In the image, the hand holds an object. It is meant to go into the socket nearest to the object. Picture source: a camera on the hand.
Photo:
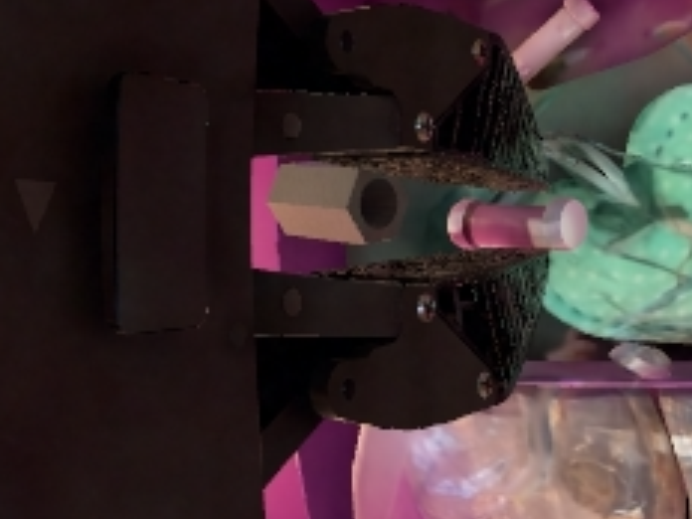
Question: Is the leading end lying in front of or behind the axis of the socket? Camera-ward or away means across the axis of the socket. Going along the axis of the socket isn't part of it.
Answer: Behind
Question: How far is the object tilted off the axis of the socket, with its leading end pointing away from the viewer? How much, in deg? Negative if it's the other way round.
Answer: -1
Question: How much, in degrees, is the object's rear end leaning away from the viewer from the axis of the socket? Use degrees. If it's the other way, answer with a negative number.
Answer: 1
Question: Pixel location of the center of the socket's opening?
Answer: [379, 203]
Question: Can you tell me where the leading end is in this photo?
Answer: [463, 223]
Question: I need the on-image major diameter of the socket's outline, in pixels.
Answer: 51
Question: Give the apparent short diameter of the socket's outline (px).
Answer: 37
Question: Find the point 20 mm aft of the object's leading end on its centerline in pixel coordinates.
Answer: [523, 227]
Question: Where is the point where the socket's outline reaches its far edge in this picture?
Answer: [397, 205]
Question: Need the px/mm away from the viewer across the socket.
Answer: 2.7
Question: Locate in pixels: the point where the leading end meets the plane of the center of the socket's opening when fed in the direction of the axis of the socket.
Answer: [383, 216]
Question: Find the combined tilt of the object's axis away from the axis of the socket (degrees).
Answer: 1
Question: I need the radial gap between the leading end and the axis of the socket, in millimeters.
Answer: 3.9
